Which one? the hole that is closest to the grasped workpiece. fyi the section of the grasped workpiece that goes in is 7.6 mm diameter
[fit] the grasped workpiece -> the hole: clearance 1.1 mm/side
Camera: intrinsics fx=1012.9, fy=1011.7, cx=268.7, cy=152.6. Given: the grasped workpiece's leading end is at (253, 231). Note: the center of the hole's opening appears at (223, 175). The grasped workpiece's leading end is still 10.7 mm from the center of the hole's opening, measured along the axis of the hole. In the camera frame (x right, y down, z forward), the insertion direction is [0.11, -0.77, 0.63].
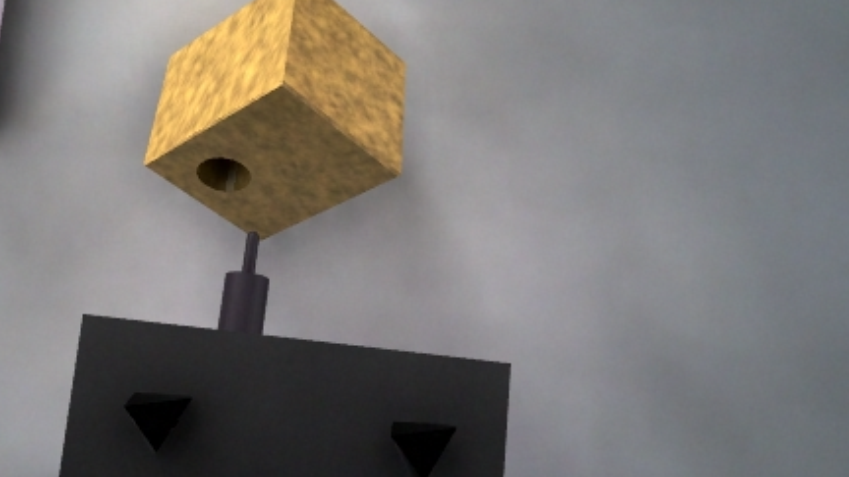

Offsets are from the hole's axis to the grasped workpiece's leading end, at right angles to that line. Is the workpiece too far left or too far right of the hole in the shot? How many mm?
Right, 6.9 mm
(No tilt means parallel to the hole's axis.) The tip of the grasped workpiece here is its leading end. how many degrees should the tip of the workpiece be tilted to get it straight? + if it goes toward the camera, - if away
-19°
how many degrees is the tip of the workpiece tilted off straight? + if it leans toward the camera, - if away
+19°
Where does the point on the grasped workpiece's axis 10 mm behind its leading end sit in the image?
(246, 287)
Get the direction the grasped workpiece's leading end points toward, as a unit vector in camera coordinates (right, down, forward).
[0.13, -0.93, 0.35]
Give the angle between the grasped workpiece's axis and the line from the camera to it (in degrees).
74
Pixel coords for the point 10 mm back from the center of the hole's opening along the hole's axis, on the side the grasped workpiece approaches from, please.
(215, 220)
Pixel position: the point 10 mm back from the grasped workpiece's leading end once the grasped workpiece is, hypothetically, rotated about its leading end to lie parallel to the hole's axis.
(246, 280)
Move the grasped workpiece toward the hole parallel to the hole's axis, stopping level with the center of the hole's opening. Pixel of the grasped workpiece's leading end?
(261, 182)
